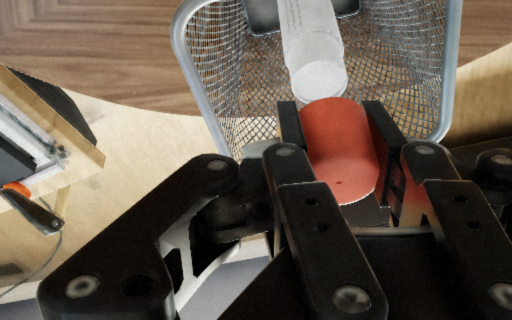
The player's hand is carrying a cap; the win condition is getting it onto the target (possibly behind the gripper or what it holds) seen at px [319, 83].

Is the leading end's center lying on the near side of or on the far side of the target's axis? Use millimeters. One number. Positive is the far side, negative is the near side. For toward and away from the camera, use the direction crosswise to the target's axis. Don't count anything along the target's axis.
-6.2
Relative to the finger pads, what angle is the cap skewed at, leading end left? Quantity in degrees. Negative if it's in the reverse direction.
0
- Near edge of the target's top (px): [314, 61]
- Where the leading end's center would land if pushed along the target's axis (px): [318, 71]
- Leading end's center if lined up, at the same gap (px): [330, 137]
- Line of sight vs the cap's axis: 45°
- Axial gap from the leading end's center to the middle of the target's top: 30.7 mm
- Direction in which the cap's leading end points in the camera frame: [-0.02, -0.74, 0.67]
